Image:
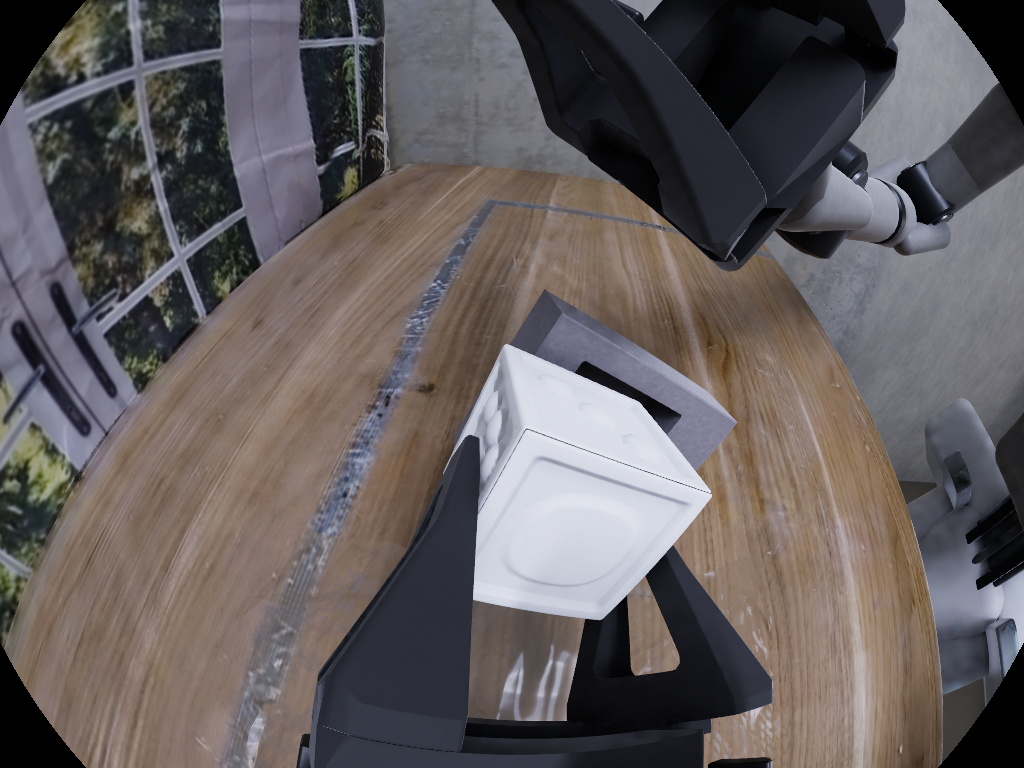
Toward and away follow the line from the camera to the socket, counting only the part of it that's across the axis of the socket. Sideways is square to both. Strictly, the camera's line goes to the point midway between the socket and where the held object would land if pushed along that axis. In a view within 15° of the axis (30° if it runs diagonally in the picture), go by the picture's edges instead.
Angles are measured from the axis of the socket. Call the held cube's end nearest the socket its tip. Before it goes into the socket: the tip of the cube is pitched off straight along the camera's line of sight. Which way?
Away from the lens
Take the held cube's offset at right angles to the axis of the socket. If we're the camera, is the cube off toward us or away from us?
toward us
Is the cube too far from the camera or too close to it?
Too close to the camera, by 20.5 mm.
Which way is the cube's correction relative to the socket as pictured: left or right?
Right
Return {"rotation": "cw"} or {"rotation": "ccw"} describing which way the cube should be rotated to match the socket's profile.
{"rotation": "cw"}
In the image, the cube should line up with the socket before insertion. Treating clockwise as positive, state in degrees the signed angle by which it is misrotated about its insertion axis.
-5°
